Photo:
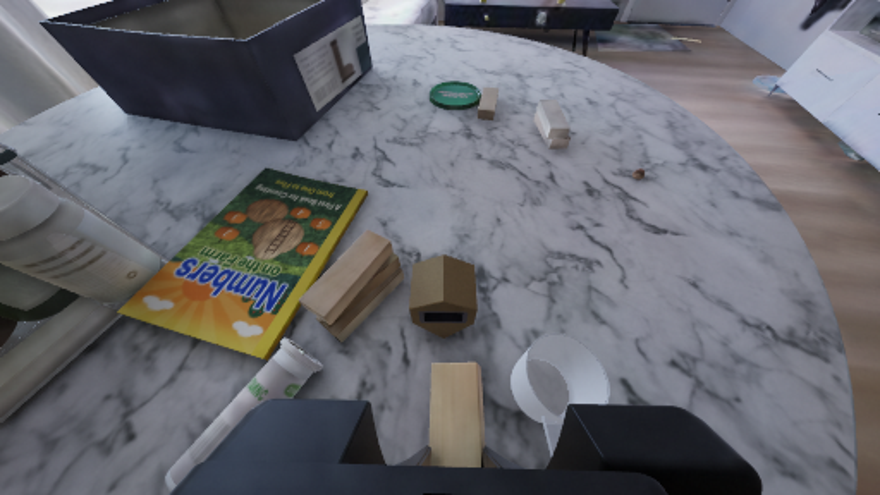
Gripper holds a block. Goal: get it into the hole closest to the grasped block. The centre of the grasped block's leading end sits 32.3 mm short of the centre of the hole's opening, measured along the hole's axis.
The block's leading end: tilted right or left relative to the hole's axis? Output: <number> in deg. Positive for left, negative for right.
-0.2
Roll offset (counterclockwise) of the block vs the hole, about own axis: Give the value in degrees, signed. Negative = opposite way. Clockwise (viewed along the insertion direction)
14.7
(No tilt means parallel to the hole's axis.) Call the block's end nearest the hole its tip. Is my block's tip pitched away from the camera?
No.
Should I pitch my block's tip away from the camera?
Yes.
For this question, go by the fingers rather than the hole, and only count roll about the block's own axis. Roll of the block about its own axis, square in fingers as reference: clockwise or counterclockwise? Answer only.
counterclockwise
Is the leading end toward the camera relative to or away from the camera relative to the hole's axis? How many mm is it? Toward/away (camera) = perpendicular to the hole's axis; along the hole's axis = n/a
Can't tell exactly from this view: somewhere between 20.0 mm toward and 7.0 mm toward. I'd look again from closer, or from another side.
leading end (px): (456, 364)
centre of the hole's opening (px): (443, 317)
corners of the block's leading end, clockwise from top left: (431, 363), (477, 361), (481, 366), (438, 367)
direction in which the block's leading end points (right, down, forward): [0.02, -0.85, 0.52]
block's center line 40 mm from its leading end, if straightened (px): (458, 455)
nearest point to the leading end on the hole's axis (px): (442, 369)
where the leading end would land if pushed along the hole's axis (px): (455, 309)
